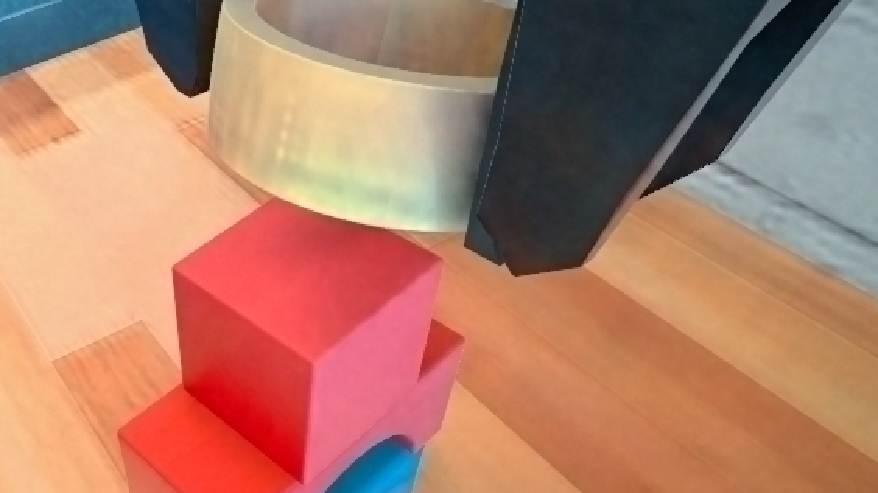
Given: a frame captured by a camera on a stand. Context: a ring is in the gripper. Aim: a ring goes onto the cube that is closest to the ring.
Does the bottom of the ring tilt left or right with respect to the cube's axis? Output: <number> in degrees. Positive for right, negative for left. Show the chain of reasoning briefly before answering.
Bottom at [372, 145]
10 mm back along its center line: [395, 63]
If it were straight, that would be at [381, 69]
The difference has a component of 14.2 px right
At about 9.24 px/mm, that's 14.2 / 9.24 = 1.5 mm
Its upper end leans asin(1.5 / 10) = 9° that way, so its bottom points left
Final answer: -9

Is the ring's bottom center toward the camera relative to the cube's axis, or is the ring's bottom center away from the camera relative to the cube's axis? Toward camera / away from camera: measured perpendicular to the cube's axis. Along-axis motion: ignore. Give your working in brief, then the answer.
Bottom at [372, 145], cube at [304, 260]
Gap along the axis ≈ 24.8 mm
Pushed straight on, it lands at [356, 291]
Its miss has a component of 28.4 px toward the camera
Scale that way ≈ 4.62 px/mm
Offset = 28.4 / 4.62 = 6.1 mm
Final answer: toward

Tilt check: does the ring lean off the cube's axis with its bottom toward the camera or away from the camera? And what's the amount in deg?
toward, 11°
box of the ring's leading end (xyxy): [205, 81, 550, 233]
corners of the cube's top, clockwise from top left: [167, 264], [297, 177], [448, 255], [314, 364]
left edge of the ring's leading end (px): [207, 118]
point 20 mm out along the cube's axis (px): [309, 148]
